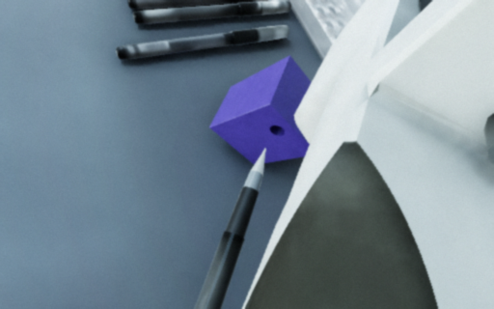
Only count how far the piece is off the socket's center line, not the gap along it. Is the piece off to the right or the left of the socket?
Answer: It's off to the left.
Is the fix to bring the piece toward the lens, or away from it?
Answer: Away from the lens, 6 mm.
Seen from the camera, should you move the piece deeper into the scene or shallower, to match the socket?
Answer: Deeper
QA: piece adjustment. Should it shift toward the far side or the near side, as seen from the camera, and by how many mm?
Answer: Far side, 6 mm
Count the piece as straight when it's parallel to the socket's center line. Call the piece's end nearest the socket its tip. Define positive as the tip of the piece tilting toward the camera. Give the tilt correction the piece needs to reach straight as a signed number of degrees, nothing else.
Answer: -2
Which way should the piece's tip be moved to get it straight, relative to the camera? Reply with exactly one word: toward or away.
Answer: away
